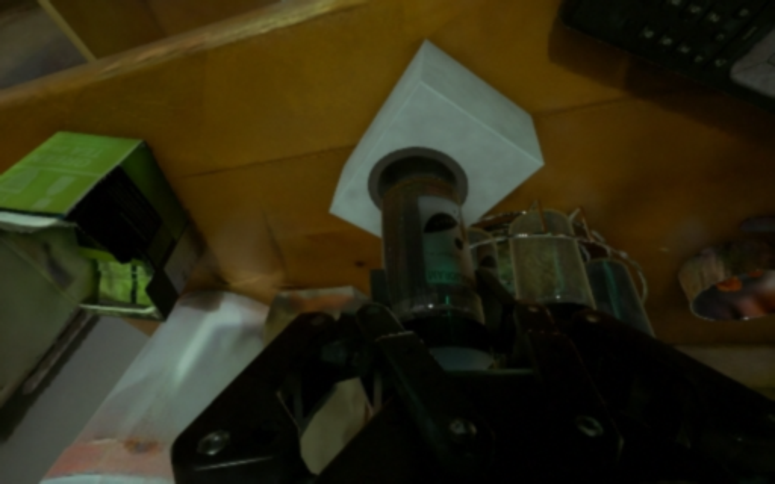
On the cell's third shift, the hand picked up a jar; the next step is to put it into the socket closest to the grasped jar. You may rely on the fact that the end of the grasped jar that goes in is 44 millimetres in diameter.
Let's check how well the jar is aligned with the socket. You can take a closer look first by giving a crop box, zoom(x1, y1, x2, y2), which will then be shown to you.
zoom(250, 110, 610, 470)
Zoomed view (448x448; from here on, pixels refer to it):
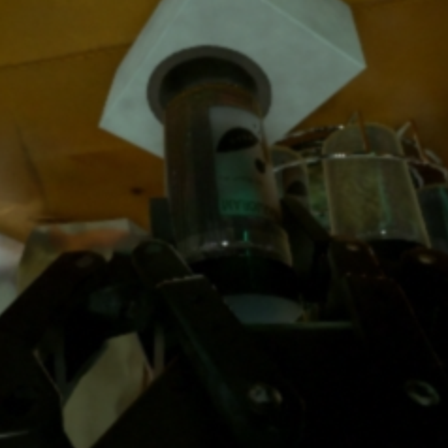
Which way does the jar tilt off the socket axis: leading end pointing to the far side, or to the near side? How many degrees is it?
4° to the near side
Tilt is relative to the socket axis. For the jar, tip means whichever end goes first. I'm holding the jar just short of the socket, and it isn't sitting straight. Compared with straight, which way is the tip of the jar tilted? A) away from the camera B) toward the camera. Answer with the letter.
B
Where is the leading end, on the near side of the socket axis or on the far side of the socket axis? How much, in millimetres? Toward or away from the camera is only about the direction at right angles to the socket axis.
0.2 mm to the far side
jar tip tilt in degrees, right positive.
-9
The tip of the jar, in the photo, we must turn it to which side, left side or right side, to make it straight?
right
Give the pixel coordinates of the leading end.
[211, 116]
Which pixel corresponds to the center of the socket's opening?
[208, 99]
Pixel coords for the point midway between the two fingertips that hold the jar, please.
[221, 221]
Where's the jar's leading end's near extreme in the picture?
[215, 80]
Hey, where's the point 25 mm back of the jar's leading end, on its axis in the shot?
[216, 160]
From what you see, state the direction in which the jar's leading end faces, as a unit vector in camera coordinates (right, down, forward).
[-0.03, -0.80, 0.60]
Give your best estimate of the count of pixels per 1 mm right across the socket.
2.1
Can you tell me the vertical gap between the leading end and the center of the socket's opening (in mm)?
11.4
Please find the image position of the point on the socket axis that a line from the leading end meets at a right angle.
[206, 115]
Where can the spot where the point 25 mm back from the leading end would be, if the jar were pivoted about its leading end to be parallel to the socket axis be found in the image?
[207, 157]
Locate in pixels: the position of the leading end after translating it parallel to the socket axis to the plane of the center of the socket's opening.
[212, 99]
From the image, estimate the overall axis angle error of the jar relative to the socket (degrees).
10
